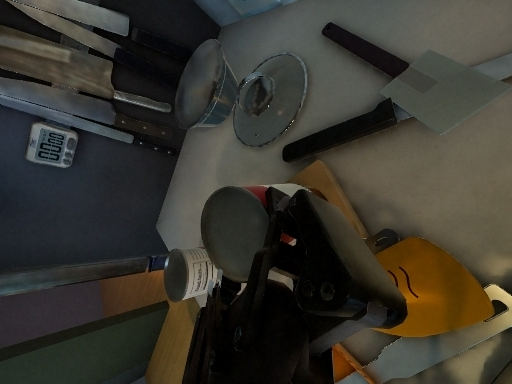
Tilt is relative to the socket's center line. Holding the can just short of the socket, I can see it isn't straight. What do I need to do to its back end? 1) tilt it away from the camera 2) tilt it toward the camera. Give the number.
1

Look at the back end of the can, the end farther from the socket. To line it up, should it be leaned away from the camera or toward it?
Away

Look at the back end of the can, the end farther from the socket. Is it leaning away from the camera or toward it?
Toward it

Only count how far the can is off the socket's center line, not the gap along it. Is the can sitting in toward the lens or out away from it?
out

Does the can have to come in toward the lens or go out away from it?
in

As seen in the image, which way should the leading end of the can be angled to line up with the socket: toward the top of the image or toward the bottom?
bottom

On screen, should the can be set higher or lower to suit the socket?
lower
